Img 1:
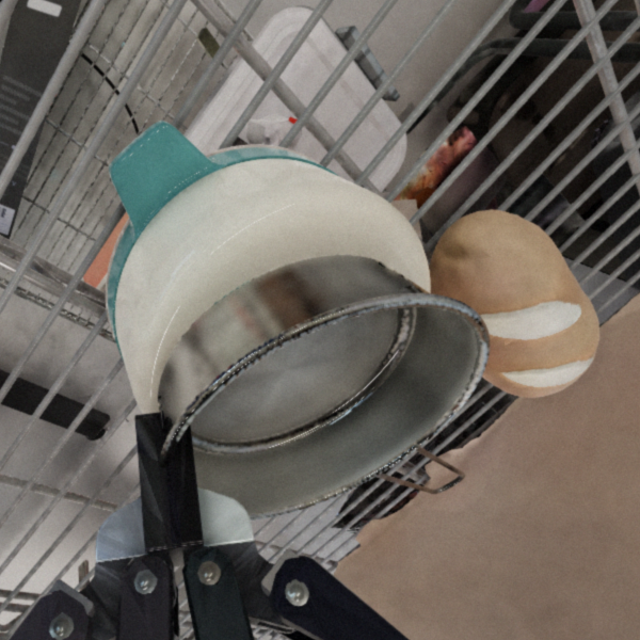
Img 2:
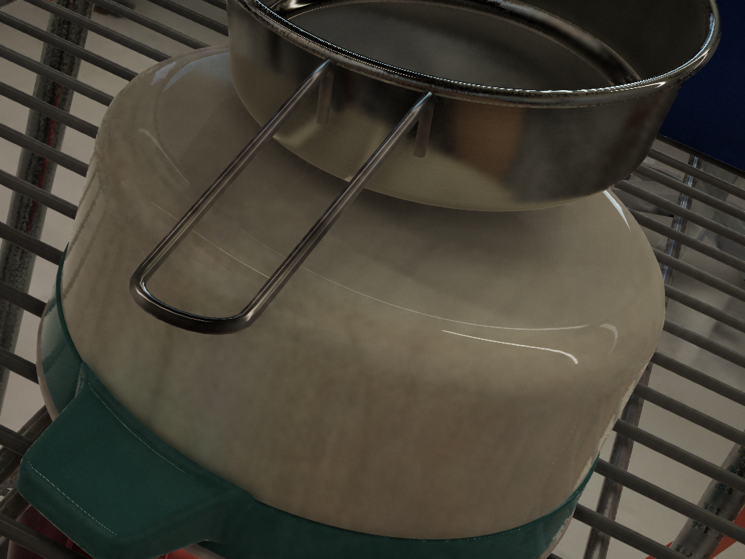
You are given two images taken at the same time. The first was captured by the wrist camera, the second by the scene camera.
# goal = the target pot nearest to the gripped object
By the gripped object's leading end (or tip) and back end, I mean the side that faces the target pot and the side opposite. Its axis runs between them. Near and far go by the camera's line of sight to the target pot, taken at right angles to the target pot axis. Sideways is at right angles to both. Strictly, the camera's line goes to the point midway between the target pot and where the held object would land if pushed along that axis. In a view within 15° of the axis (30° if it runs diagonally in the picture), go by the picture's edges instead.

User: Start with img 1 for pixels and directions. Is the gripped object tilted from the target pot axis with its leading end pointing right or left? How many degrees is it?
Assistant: 6° right

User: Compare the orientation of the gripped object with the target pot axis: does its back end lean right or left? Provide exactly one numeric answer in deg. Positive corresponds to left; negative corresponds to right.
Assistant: 6

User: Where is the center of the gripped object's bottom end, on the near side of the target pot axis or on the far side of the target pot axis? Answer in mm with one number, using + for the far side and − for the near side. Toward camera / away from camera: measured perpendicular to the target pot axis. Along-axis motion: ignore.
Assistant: -13

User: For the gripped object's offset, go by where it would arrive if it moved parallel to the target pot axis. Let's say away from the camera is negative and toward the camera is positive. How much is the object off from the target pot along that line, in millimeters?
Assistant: +13 mm

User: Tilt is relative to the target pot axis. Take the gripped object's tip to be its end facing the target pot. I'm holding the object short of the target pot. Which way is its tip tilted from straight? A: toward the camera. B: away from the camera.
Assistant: A

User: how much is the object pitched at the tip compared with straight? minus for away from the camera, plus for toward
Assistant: +10°
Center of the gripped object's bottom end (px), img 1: (284, 366)
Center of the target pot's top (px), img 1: (295, 360)
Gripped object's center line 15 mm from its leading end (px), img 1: (304, 400)
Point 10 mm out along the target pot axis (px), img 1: (308, 375)
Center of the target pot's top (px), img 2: (406, 171)
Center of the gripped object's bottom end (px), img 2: (441, 94)
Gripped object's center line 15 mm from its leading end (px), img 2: (455, 28)
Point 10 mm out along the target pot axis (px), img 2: (423, 129)
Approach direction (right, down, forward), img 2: [-0.32, 0.80, 0.51]
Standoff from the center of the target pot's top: 13 mm
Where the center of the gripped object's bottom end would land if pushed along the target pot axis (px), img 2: (420, 146)
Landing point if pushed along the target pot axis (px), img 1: (269, 346)

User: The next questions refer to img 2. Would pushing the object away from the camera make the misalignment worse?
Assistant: Yes
